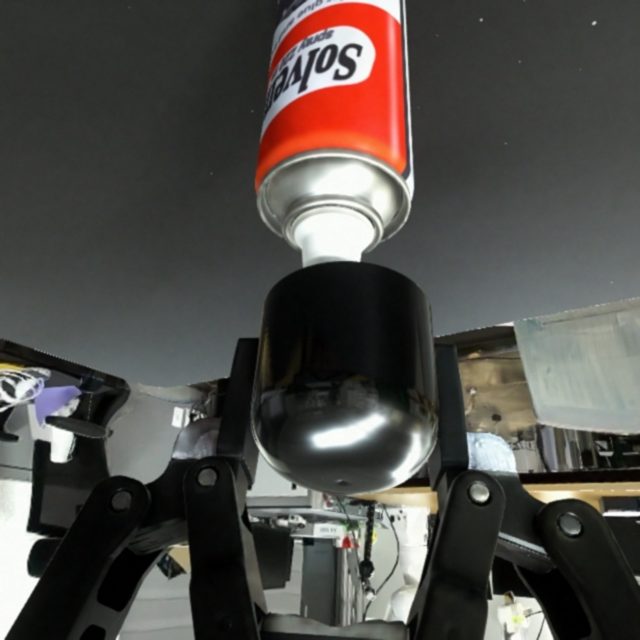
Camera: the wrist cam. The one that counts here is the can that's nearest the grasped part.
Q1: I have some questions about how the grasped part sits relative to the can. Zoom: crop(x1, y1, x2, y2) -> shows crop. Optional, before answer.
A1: crop(240, 210, 550, 520)
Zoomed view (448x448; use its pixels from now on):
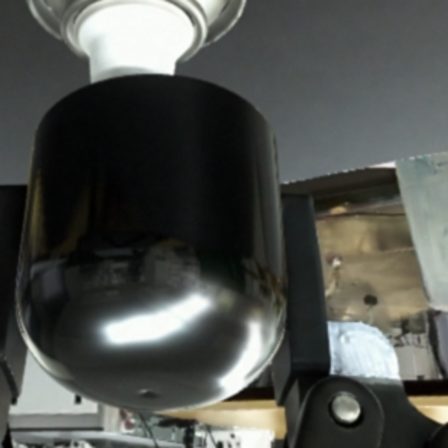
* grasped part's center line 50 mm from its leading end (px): [149, 380]

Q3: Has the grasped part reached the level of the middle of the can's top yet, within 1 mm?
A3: no
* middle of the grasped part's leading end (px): [153, 156]
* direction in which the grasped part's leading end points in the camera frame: [0.05, -0.80, 0.60]
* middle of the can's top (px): [131, 87]
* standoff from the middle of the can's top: 0.0111 m
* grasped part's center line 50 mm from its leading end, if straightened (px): [147, 394]
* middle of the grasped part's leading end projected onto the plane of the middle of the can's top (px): [154, 112]

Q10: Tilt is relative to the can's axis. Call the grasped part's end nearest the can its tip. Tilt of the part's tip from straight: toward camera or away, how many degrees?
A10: Away, 12°
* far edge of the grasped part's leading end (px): [149, 220]

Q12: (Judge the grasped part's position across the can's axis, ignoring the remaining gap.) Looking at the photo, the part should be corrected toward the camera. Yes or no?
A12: Yes

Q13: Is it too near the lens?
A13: No
